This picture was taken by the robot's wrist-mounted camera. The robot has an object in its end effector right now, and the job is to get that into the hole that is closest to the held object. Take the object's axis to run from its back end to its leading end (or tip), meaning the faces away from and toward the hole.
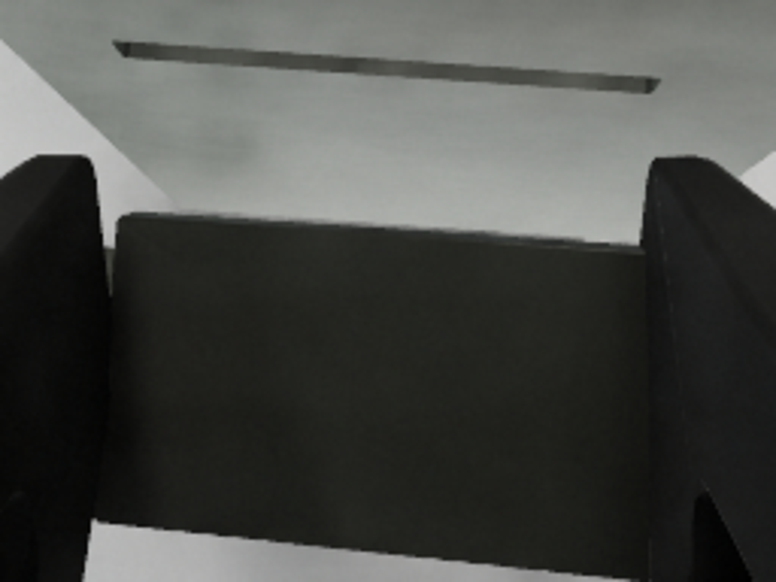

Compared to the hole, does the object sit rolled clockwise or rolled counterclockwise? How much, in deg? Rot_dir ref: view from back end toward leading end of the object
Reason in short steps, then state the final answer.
Across its leading end, its midline runs from [124, 212] to [658, 248]
Matched to the hole, that would run from [112, 216] to [654, 243]
So it's rolled about 9° counterclockwise
=> Counterclockwise, 9°

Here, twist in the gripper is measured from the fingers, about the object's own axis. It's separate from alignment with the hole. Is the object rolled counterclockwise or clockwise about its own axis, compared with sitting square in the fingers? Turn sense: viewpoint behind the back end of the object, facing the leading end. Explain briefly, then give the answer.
Across its leading end, its midline runs from [124, 212] to [658, 248]
Square in the fingers, that would run from [111, 216] to [653, 242]
So it's rolled about 10° counterclockwise
=> Counterclockwise

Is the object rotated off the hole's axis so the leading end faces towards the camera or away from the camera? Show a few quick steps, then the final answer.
If it were straight, the object would be seen about 83° from end-on
It's seen about 96° from end-on
Its back end leans 96 - 83 = 13° away from the camera, so its leading end points towards the camera
=> Towards

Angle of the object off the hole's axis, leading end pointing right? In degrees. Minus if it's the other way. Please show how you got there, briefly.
Leading end at [382, 229]
10 mm back along its center line: [372, 434]
If it were straight, that would be at [366, 440]
The difference has a component of 5.3 px right
At about 20.18 px/mm, that's 5.3 / 20.18 = 0.3 mm
Its back end leans asin(0.3 / 10) = 2° that way, so its leading end points left
=> -2

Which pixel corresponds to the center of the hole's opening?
[385, 67]

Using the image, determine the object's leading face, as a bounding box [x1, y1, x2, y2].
[115, 210, 658, 251]

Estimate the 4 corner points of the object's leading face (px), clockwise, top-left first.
[115, 214], [133, 210], [657, 245], [658, 251]

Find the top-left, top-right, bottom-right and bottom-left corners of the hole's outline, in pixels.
[109, 40], [663, 78], [651, 94], [123, 58]

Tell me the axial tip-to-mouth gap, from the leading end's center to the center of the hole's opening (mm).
8.5 mm

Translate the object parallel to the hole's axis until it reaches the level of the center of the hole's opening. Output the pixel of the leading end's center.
[394, 68]
